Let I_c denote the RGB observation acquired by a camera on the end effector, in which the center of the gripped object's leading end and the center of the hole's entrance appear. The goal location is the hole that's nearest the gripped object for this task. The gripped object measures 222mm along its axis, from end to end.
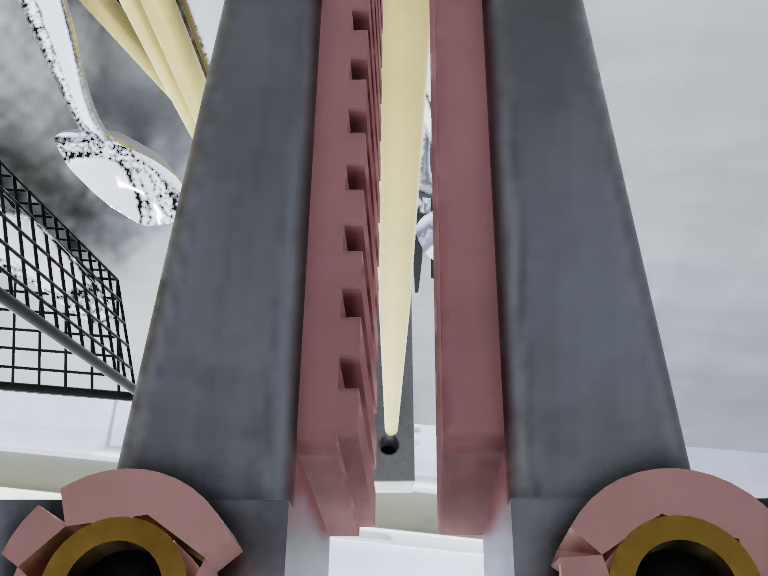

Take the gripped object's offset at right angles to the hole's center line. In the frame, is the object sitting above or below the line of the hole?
Above
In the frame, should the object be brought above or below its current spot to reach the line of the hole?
Below
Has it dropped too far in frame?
No
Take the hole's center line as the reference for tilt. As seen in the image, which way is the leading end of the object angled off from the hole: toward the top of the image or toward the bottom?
bottom
